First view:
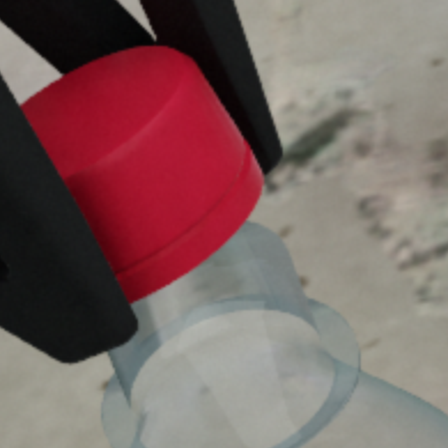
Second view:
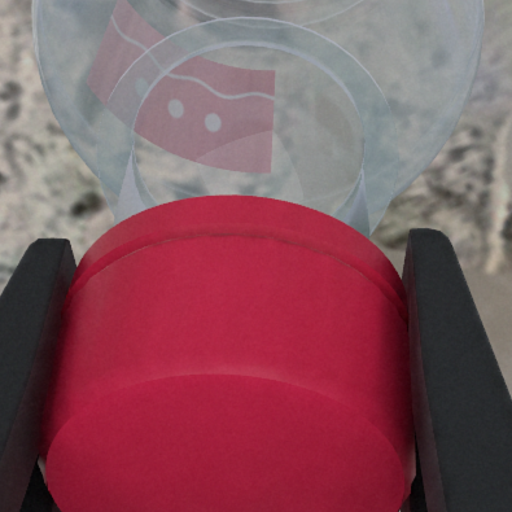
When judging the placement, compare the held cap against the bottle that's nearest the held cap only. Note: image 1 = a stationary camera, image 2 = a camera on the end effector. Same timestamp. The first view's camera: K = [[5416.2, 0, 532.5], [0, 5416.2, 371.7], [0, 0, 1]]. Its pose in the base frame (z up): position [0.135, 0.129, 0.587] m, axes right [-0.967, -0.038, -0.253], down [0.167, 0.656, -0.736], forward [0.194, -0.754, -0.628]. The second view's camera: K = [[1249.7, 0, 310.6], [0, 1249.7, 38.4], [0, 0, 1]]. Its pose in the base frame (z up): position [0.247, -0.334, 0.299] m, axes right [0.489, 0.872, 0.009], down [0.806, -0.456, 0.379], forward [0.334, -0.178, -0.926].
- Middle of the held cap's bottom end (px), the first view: [148, 236]
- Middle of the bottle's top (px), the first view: [191, 286]
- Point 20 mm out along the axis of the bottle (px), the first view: [142, 160]
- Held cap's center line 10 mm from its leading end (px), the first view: [107, 170]
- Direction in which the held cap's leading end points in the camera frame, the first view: [0.45, 0.77, 0.44]
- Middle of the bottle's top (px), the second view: [241, 237]
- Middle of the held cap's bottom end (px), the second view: [239, 315]
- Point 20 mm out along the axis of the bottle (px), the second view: [231, 364]
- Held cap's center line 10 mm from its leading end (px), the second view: [231, 405]
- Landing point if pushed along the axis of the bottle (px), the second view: [242, 272]
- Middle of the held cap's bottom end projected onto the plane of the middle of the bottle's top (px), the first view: [165, 280]

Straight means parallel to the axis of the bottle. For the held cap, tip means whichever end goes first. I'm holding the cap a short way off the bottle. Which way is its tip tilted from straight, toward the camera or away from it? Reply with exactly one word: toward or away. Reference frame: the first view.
toward

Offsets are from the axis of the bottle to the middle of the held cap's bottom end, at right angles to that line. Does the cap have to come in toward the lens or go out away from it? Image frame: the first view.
in

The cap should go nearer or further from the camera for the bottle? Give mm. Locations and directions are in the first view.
Nearer, 3.0 mm.

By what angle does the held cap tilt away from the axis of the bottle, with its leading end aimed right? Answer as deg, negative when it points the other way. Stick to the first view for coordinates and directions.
9

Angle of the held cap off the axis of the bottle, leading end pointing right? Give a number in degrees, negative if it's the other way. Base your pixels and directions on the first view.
9

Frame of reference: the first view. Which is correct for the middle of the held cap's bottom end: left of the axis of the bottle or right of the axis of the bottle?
Left

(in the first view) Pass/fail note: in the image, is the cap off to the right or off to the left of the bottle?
Off to the left

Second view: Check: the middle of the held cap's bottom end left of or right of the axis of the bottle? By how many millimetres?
0.3 mm right
